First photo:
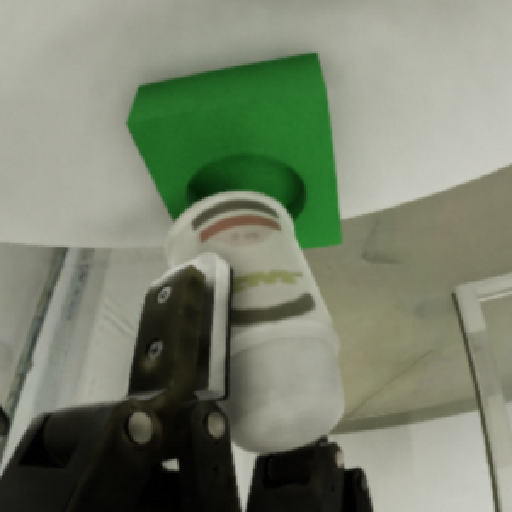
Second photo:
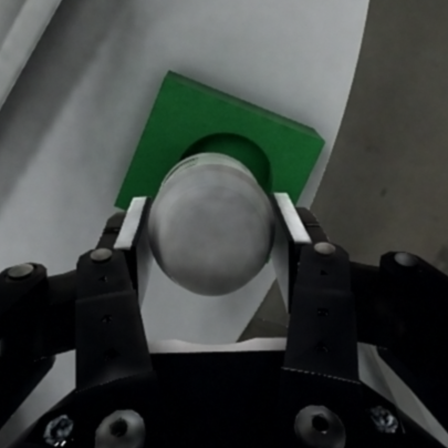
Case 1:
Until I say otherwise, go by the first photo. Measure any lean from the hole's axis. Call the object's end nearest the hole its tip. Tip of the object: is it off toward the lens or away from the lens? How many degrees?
Away from the lens, 10°

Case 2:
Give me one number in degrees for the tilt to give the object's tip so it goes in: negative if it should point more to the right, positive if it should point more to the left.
-14°

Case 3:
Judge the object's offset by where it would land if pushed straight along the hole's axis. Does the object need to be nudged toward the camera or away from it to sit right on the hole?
Away from it

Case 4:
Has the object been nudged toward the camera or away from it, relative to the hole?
Toward it

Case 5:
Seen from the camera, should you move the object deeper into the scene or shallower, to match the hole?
Deeper

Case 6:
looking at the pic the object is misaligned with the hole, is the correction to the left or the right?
to the right

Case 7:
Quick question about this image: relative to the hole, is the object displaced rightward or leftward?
It's displaced leftward.
